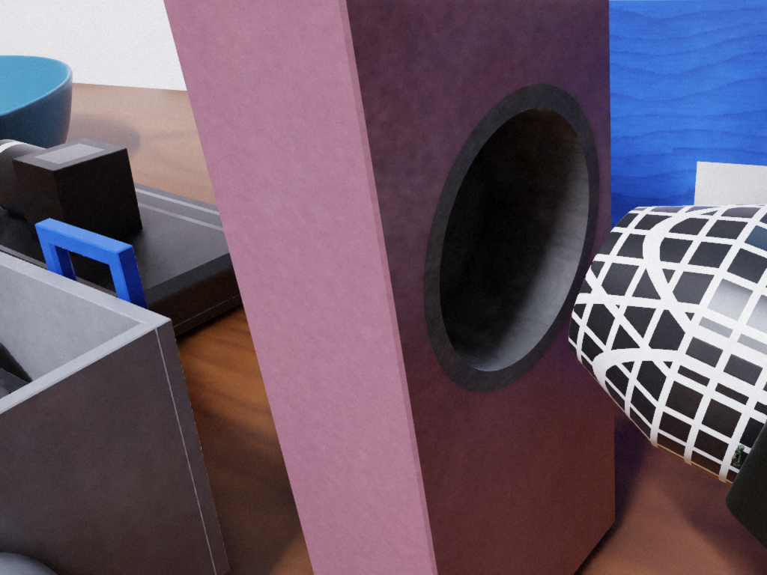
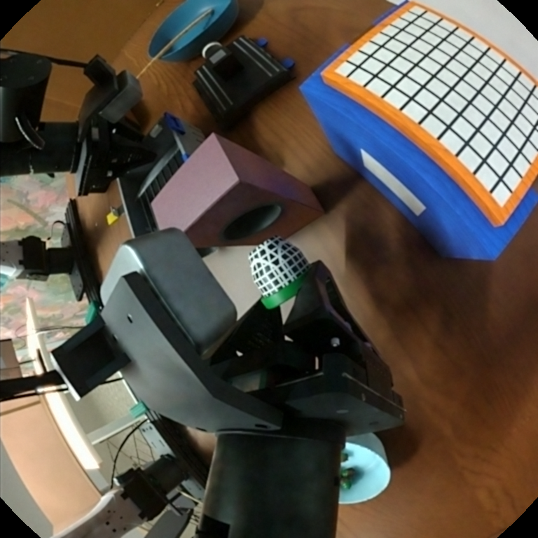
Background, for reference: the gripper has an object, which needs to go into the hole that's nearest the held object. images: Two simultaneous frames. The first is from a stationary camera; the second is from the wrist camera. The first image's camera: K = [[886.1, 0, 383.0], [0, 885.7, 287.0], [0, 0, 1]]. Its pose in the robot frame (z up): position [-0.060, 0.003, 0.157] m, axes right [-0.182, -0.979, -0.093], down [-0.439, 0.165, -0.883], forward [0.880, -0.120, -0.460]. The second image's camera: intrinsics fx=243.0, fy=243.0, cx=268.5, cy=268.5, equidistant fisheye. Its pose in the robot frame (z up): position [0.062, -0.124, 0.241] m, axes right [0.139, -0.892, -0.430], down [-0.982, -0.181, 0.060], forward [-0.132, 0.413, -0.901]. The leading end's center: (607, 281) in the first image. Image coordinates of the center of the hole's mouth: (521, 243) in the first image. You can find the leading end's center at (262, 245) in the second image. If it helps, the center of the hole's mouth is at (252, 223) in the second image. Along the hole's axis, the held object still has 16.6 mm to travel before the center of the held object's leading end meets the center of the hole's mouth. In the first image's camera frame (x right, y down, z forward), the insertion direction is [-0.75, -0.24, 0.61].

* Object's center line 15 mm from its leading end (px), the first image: (700, 322)
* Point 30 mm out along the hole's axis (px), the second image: (271, 261)
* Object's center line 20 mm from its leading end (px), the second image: (279, 268)
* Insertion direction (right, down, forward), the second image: [-0.45, -0.88, 0.15]
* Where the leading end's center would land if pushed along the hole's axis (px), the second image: (252, 224)
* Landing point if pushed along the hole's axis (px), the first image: (517, 257)

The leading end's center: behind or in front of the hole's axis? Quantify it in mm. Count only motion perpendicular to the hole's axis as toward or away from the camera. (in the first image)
0 mm

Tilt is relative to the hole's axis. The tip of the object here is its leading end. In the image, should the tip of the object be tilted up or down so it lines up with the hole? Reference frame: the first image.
down

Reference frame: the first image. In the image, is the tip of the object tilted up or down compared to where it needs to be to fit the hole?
up

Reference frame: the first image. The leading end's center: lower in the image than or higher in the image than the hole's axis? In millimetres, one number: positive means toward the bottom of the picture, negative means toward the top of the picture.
2

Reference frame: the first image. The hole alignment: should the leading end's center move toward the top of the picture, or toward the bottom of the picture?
Up

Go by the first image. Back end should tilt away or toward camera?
toward

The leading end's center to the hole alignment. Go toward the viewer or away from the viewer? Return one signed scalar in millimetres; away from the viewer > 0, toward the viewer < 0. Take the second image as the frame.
-2
